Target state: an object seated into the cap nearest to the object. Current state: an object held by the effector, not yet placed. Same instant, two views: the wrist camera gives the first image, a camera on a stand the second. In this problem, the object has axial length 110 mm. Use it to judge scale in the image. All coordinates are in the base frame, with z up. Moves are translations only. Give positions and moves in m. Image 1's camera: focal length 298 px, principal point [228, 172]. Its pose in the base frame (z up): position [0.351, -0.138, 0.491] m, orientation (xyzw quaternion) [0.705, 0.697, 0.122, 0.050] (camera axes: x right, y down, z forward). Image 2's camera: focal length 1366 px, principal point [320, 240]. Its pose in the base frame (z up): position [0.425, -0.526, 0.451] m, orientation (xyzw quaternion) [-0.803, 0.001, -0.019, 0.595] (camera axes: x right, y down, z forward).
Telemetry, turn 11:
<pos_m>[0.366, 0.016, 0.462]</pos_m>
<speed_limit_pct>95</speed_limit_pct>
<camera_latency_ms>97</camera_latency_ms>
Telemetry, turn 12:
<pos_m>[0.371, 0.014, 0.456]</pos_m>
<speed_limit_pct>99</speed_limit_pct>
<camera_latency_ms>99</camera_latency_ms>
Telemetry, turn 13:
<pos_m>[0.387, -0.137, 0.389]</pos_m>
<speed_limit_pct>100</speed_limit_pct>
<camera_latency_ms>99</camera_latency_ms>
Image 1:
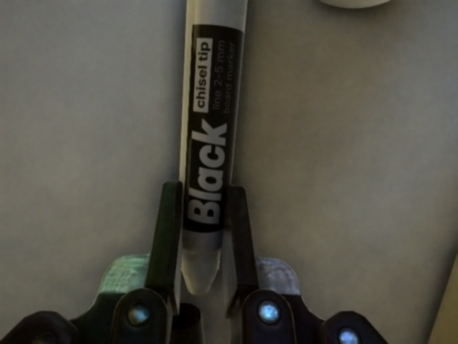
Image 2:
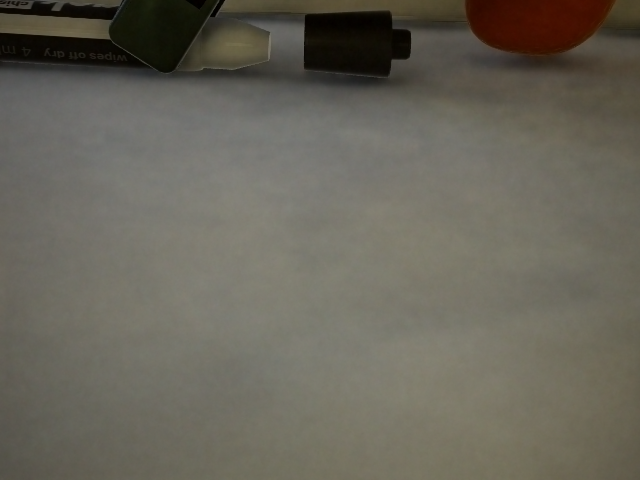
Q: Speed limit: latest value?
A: 100%

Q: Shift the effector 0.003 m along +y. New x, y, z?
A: [0.387, -0.134, 0.389]

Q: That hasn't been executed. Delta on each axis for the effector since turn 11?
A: [0.021, -0.153, -0.073]
